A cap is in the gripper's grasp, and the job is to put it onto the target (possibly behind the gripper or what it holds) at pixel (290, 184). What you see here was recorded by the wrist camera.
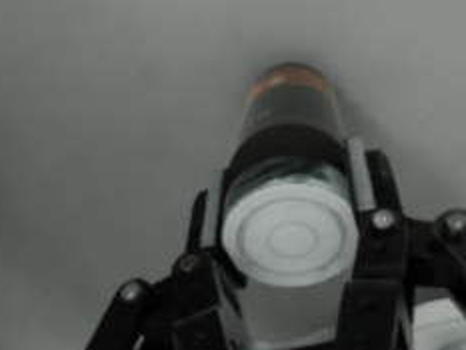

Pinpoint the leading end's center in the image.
[291, 210]
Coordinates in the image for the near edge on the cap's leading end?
[292, 156]
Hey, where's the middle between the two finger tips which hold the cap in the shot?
[292, 170]
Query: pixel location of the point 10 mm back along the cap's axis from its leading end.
[292, 234]
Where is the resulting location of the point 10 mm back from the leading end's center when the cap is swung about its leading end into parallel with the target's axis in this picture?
[291, 227]
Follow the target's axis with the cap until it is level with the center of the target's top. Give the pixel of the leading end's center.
[291, 198]
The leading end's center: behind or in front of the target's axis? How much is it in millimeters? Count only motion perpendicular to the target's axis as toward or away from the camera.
Behind, 4.8 mm
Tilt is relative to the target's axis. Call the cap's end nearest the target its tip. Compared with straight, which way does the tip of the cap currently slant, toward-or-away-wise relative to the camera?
Toward the camera
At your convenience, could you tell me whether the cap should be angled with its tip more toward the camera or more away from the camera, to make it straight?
Away
